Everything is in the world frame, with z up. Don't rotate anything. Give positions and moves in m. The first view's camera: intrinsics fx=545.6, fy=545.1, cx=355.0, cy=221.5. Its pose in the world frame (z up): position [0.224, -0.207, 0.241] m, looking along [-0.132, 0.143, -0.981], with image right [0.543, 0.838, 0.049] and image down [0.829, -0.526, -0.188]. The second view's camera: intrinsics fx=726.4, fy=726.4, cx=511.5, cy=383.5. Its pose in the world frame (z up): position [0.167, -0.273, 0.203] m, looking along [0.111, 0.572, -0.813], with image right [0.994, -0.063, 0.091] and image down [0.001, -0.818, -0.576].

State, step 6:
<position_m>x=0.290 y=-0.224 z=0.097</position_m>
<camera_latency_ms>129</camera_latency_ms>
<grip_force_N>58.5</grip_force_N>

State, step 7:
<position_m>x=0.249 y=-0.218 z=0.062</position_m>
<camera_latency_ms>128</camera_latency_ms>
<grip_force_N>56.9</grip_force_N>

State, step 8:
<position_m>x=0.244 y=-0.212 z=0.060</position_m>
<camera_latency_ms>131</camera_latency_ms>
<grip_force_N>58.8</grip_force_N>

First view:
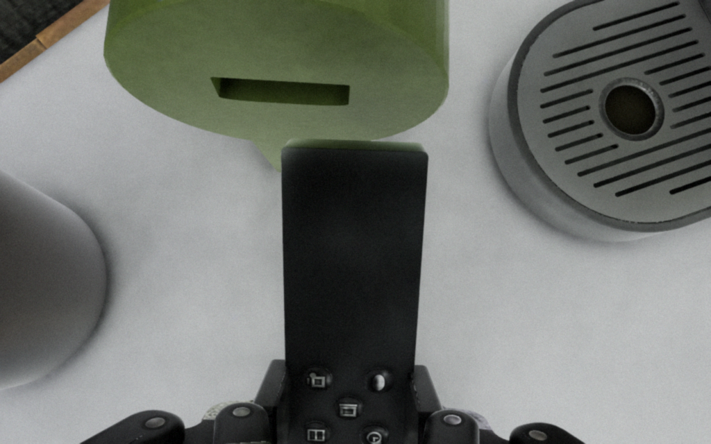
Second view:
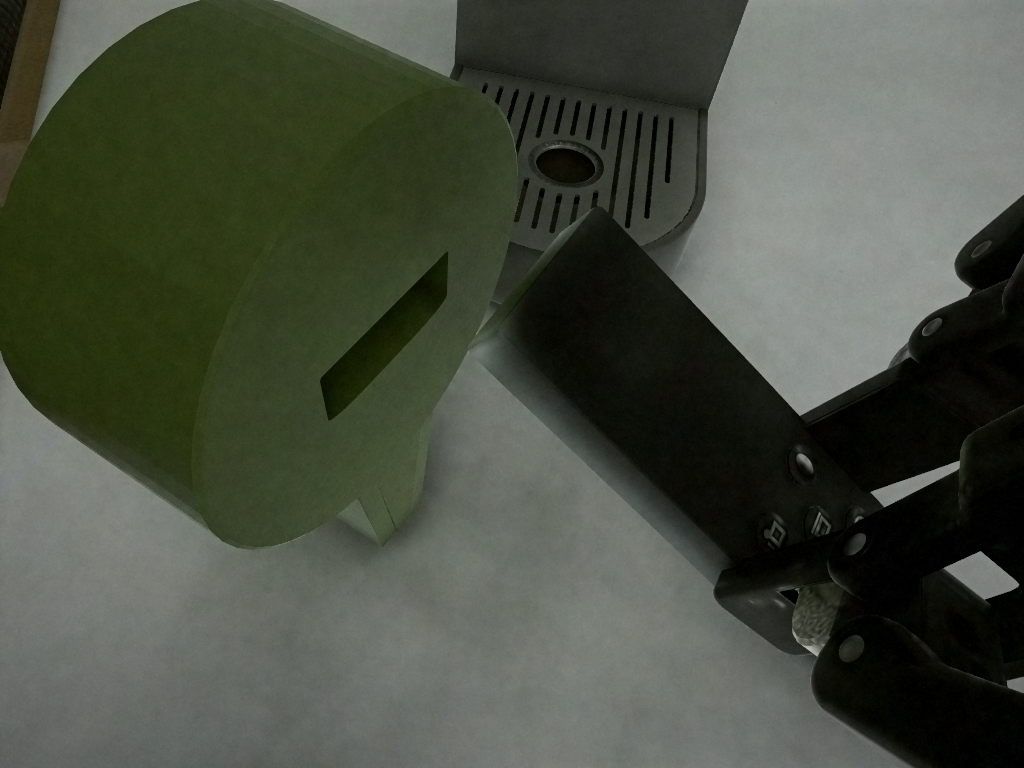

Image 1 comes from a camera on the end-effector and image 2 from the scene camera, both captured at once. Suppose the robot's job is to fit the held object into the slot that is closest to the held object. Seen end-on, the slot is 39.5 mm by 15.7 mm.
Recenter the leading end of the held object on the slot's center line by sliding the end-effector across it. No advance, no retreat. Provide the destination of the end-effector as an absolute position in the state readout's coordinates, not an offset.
x=0.231 y=-0.230 z=0.050
